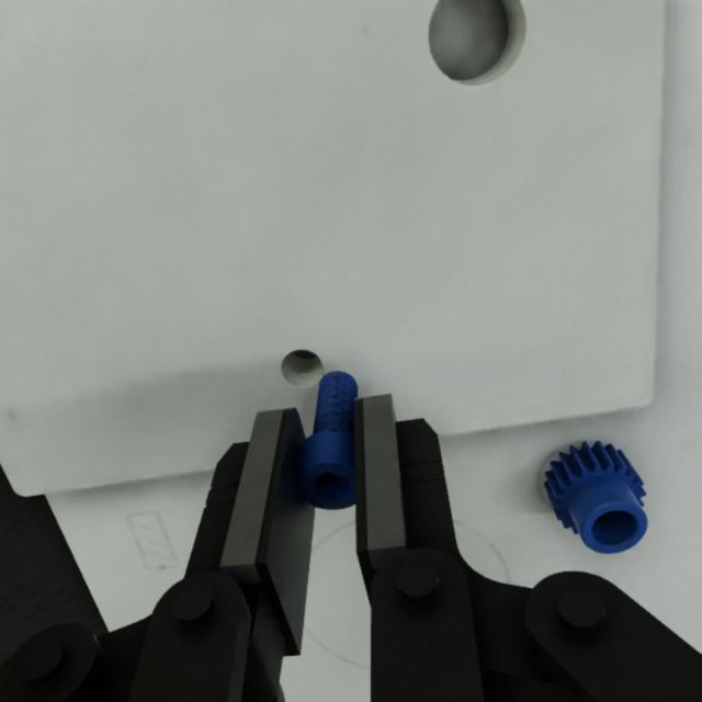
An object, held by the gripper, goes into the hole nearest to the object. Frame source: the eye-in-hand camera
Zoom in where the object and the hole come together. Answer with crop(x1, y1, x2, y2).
crop(260, 320, 430, 490)
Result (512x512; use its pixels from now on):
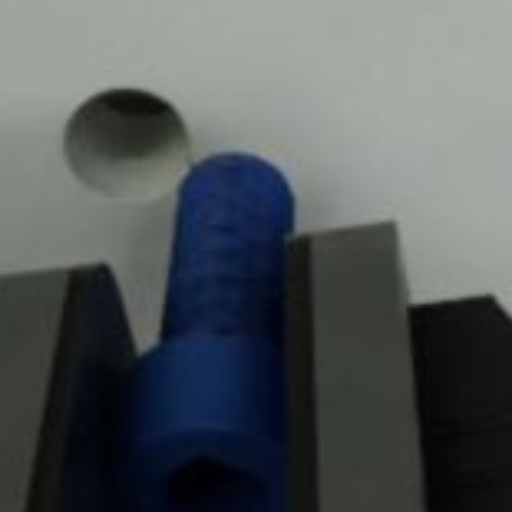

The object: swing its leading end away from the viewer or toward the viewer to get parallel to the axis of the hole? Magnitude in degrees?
12° away

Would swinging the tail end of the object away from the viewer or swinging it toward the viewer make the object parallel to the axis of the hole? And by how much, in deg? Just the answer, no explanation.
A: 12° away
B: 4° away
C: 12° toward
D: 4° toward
C

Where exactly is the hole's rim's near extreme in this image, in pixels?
[131, 90]

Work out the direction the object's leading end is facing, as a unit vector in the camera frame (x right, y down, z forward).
[0.03, -0.61, 0.79]

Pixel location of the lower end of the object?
[236, 197]

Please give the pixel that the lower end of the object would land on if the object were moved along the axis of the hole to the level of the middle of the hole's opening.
[238, 165]

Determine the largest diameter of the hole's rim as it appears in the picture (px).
124

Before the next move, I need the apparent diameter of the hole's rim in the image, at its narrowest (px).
110

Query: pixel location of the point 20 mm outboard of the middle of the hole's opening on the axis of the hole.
[104, 292]

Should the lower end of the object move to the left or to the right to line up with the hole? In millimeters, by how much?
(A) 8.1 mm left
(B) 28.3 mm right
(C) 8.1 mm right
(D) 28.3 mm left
A

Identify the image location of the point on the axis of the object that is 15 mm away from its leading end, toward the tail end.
[226, 350]

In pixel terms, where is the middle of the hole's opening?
[127, 147]

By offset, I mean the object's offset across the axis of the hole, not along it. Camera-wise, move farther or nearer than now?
Nearer

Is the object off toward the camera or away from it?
away
